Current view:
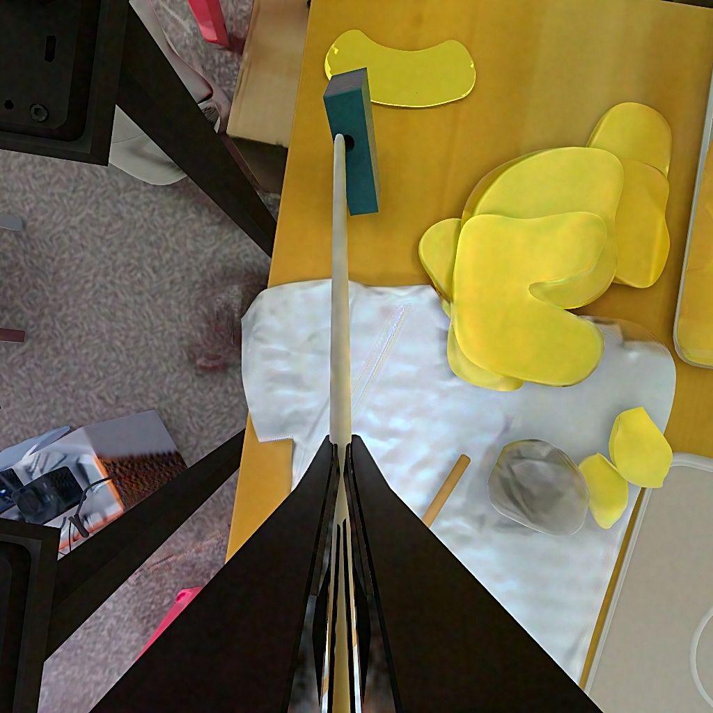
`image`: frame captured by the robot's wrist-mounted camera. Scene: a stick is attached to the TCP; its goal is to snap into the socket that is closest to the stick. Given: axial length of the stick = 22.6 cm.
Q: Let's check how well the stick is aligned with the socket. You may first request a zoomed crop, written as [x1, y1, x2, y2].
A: [300, 90, 400, 190]
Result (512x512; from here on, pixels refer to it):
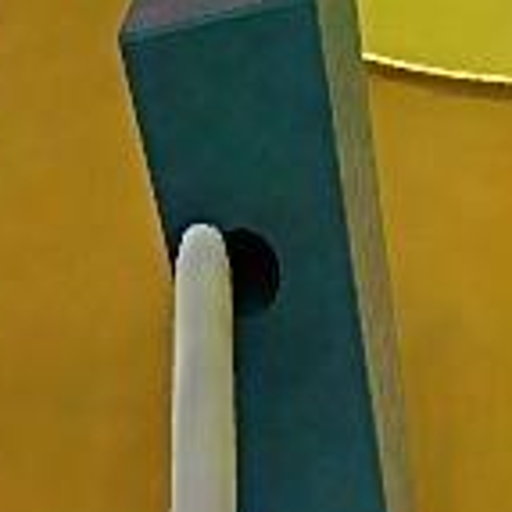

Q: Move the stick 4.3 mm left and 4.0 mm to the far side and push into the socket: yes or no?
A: No. That move goes the wrong way. Swing the stick's tail end 11° left and 11° to the near side, pivoting on its leading end. Shift the stick 4.3 mm right and 4.0 mm to the far side. Then slide it straight in.
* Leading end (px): (203,239)
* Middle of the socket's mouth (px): (242,274)
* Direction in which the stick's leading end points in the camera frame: [-0.02, -0.96, 0.27]
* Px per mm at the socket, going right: 10.7
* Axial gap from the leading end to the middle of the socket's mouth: 6.4 mm
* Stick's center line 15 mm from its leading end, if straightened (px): (180,318)
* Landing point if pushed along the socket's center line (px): (212,208)
